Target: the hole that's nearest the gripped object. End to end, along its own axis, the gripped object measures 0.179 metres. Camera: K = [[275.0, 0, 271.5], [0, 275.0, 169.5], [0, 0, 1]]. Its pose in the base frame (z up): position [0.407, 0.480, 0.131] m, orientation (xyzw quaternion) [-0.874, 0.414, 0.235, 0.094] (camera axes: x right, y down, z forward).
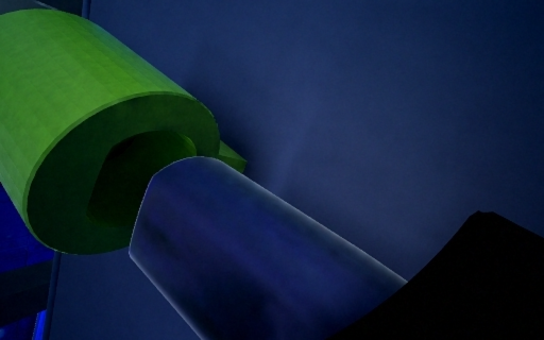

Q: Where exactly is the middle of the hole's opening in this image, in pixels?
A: (146, 181)
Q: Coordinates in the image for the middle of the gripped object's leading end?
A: (183, 208)
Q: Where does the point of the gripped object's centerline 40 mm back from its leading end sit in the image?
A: (300, 307)
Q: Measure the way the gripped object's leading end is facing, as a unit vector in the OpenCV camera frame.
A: [-0.76, -0.44, 0.47]
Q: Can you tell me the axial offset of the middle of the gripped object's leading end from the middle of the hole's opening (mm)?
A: 14 mm
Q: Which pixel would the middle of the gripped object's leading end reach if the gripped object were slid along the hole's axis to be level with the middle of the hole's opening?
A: (154, 178)
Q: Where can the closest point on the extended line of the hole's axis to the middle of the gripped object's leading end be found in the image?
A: (175, 211)
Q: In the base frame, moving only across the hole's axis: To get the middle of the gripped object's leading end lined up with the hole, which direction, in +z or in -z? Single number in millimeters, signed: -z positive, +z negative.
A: -2
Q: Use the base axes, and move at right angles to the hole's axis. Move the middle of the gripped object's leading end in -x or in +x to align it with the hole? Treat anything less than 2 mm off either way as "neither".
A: neither
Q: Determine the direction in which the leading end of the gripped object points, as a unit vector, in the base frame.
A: [-0.23, 0.97, -0.05]
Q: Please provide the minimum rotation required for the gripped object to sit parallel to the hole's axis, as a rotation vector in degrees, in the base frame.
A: [3, 0, -8]
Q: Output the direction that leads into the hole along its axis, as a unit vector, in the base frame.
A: [-0.09, 1.00, 0.00]
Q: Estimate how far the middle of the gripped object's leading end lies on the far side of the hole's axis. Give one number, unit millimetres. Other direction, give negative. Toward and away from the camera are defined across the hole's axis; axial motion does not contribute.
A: 1
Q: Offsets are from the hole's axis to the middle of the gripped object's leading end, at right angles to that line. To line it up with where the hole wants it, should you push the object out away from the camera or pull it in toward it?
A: Pull in
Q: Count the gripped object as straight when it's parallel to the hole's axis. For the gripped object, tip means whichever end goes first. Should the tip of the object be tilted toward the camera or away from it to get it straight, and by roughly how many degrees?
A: Toward the camera, 7.7°
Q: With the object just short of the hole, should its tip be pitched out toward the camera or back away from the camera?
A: Out toward the camera
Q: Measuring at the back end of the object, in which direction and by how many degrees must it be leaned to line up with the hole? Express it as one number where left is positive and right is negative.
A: +4.4°
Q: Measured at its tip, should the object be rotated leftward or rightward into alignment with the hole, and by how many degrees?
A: Rightward, 4.4°
